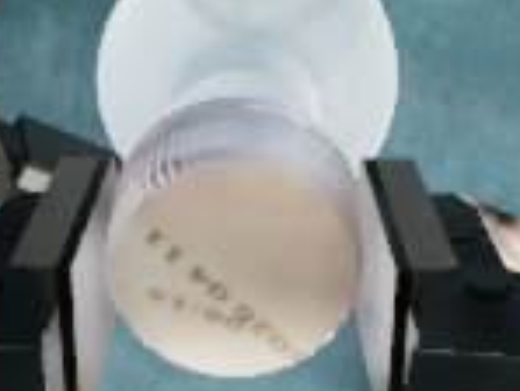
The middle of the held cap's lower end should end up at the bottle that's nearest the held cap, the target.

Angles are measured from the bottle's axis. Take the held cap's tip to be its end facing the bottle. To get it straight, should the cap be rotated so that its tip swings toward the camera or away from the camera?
Away from the camera
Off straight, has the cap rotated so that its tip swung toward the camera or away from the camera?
Toward the camera
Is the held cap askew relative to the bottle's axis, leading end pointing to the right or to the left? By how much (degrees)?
1 degree left
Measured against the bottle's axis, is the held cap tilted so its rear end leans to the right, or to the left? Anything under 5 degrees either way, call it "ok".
ok
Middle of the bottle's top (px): [240, 147]
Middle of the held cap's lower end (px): [236, 210]
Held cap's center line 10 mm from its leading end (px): [236, 244]
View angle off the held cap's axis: 26 degrees
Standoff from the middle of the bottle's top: 27.5 mm
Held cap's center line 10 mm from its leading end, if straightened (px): [234, 240]
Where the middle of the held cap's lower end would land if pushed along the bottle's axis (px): [241, 144]
